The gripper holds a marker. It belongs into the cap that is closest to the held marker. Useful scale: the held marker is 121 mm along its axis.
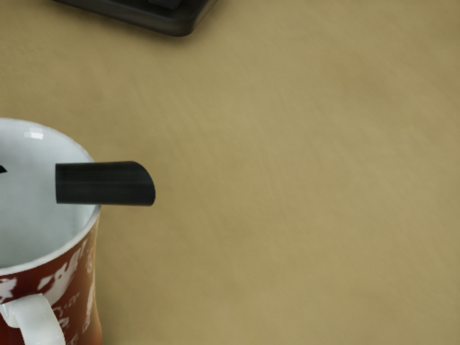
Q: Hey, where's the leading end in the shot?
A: [8, 171]

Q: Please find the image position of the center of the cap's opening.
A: [55, 183]

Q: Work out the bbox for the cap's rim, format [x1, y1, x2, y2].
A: [55, 165, 56, 201]

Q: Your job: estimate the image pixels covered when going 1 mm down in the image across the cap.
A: 2.6

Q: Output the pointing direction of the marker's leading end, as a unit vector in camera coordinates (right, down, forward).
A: [0.91, 0.30, 0.30]

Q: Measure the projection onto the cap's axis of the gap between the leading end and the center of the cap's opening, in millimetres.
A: 18 mm

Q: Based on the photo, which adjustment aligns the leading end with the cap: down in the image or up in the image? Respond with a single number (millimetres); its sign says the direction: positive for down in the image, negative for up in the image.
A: 5

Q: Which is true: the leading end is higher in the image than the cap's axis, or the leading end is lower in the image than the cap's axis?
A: Higher

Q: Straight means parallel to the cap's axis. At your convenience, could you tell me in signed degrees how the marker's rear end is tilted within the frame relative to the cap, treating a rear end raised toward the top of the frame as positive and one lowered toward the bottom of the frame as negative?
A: +18°

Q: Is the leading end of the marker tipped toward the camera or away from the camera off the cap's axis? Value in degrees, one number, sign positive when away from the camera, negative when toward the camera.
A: 12

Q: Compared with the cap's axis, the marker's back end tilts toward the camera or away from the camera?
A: Toward
